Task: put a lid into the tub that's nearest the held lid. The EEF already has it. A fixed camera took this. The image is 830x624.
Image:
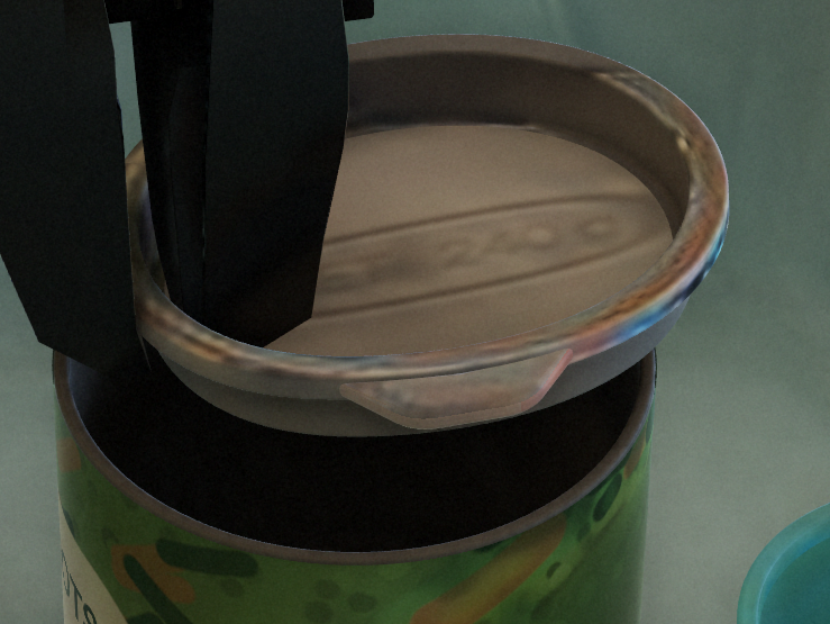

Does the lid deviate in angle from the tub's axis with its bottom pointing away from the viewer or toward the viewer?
toward
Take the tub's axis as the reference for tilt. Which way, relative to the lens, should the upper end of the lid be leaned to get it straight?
Toward the lens
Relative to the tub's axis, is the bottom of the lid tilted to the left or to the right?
right
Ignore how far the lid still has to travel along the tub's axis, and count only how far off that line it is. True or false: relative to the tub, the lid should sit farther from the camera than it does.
False
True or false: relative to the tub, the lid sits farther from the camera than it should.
True
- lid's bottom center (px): x=420, y=278
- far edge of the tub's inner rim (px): x=362, y=177
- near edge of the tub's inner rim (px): x=348, y=552
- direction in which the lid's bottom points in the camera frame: [0.06, 0.83, 0.56]
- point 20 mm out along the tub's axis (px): x=359, y=204
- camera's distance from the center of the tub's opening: 46.2 cm
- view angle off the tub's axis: 49°
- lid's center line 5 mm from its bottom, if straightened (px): x=422, y=240
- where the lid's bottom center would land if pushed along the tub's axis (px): x=419, y=335
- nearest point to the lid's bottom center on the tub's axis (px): x=357, y=298
